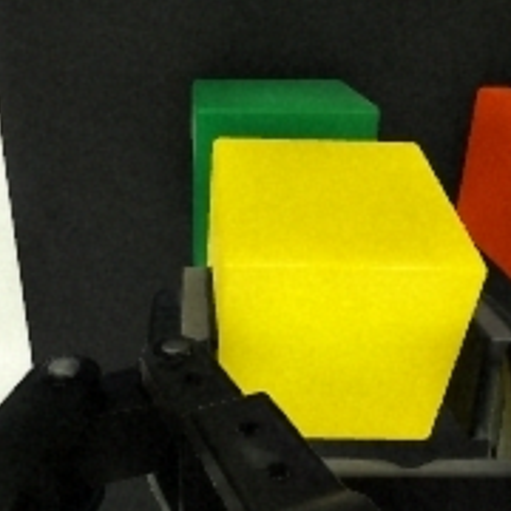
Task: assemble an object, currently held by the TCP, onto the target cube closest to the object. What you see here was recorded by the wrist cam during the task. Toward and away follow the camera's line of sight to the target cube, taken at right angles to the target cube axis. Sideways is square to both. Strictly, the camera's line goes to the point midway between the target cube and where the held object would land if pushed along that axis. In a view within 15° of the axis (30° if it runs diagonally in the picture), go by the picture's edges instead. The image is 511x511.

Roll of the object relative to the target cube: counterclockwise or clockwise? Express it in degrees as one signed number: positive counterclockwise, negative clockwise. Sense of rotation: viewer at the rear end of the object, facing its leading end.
-1
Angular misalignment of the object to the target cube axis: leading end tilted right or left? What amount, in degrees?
7 degrees right
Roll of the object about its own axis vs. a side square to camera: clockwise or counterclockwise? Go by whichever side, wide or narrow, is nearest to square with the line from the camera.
Clockwise
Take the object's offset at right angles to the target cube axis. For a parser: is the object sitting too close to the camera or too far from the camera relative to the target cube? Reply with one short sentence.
It is too far from the camera.
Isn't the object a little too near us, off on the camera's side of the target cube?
No
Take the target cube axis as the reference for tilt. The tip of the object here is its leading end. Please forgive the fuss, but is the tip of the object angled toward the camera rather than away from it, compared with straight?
Yes
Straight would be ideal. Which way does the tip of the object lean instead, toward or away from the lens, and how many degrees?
Toward the lens, 13°
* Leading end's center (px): [304, 222]
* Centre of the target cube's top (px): [283, 196]
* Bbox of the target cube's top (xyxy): [194, 106, 382, 279]
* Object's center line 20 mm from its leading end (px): [315, 270]
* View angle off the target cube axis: 20 degrees
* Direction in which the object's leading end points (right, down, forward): [-0.01, -0.59, 0.81]
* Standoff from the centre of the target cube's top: 13.6 mm
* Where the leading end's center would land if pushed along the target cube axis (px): [296, 206]
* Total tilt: 14 degrees
